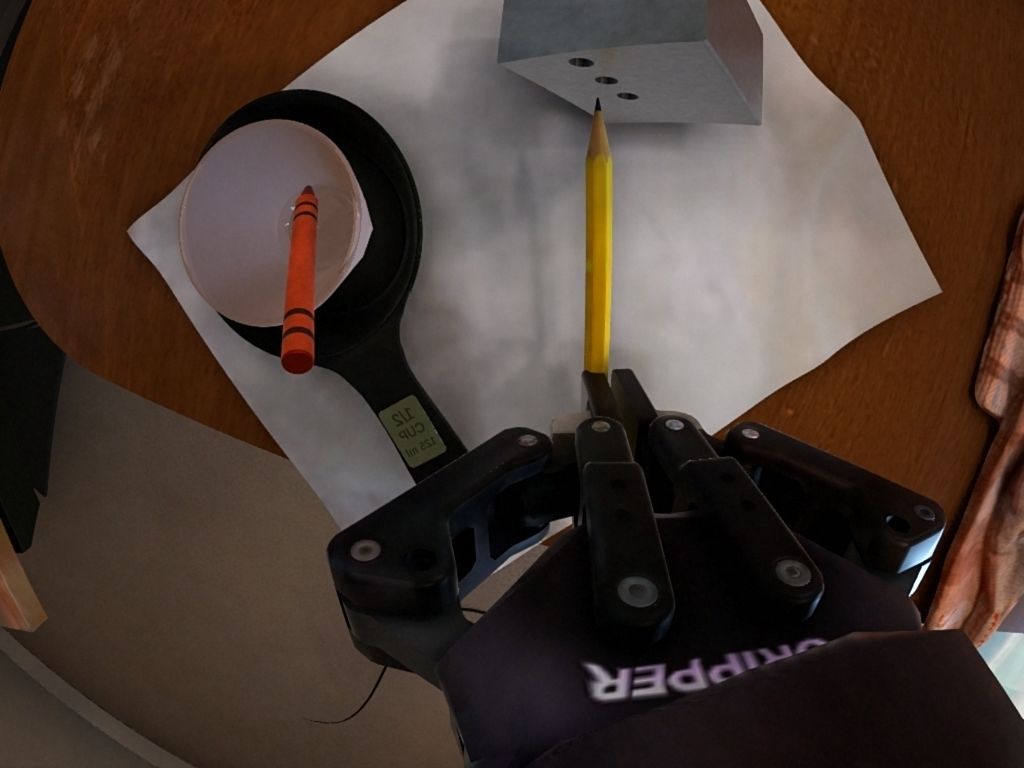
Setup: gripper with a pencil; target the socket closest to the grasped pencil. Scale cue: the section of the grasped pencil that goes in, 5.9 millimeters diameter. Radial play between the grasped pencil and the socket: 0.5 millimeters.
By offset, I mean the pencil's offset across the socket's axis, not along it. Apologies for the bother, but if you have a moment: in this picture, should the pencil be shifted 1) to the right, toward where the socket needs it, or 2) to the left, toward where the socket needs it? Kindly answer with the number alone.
1
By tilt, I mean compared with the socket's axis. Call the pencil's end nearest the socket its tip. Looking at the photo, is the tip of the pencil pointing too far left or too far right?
It's pointing too far left.
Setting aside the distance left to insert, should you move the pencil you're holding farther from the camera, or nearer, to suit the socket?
Nearer
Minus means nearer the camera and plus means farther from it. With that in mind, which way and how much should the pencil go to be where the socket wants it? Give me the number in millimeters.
-2.9 mm
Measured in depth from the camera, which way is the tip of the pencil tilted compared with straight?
Toward the camera
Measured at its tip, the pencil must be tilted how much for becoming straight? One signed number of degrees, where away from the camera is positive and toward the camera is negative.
+7°
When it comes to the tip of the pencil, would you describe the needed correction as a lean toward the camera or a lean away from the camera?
Away
